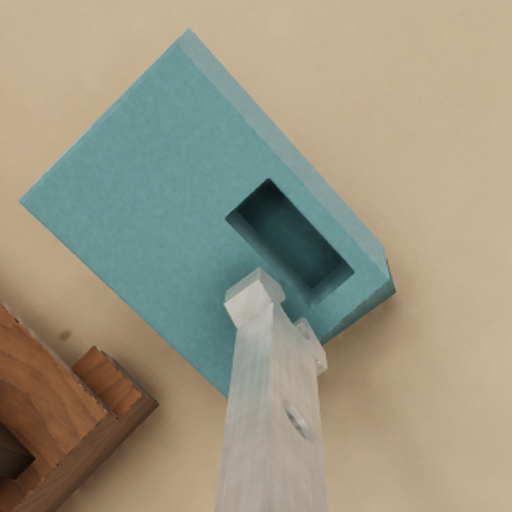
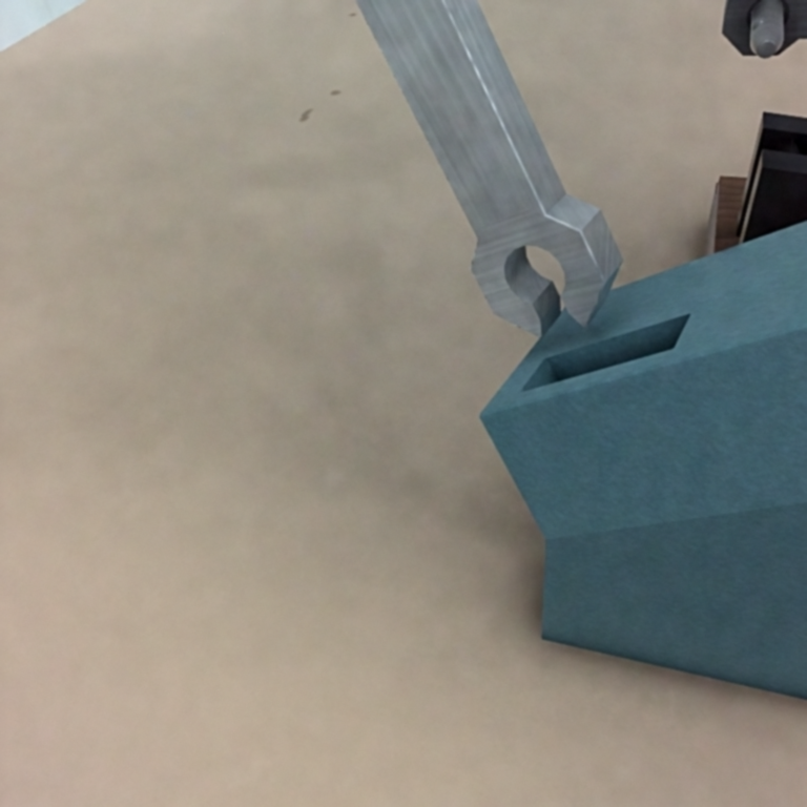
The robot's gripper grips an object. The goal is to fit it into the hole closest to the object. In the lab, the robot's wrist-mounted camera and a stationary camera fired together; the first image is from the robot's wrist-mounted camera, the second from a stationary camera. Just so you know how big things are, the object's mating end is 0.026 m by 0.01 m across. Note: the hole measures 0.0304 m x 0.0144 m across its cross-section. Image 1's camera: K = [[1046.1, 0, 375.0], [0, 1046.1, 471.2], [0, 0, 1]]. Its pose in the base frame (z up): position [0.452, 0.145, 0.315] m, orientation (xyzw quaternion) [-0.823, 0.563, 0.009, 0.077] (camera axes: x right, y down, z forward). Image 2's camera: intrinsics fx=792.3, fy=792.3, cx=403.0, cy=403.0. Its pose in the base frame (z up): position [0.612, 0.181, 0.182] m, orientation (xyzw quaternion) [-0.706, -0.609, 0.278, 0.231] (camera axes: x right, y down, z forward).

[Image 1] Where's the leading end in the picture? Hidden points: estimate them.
x=276, y=313
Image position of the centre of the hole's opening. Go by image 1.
x=290, y=245
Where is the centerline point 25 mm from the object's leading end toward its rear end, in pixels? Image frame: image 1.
x=276, y=346
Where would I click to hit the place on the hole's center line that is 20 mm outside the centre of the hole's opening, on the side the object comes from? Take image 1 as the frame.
x=289, y=272
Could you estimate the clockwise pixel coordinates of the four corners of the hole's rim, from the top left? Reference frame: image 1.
x=223, y=218, x=268, y=177, x=355, y=272, x=311, y=310
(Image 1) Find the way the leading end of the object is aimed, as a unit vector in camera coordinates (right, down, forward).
[-0.08, -0.43, 0.90]
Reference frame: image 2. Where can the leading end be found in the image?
x=572, y=320
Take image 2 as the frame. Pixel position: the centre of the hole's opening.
x=602, y=354
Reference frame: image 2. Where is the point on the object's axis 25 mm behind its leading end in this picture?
x=517, y=209
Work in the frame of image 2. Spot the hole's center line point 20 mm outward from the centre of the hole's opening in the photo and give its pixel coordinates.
x=555, y=256
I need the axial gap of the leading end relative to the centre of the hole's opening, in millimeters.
3.8
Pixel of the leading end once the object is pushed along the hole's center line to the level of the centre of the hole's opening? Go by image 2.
x=580, y=337
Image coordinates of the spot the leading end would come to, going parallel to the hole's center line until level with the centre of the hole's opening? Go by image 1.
x=277, y=308
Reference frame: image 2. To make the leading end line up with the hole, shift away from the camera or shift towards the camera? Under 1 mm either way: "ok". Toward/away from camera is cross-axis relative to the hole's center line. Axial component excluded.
towards
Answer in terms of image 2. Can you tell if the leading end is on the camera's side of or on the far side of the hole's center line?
far side
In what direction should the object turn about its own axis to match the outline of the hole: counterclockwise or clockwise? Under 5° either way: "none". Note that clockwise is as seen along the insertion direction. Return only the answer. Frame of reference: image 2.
counterclockwise
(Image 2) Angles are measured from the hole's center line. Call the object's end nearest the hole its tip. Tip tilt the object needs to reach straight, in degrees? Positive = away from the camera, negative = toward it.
-4°
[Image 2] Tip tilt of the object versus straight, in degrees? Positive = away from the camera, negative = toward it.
+4°
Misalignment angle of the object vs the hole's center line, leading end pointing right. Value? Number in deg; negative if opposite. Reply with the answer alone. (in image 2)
0
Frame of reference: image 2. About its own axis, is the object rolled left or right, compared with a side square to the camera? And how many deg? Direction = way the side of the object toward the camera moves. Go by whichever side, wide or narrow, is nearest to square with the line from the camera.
33° left
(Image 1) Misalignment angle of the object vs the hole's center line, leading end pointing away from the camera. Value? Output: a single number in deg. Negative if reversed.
4
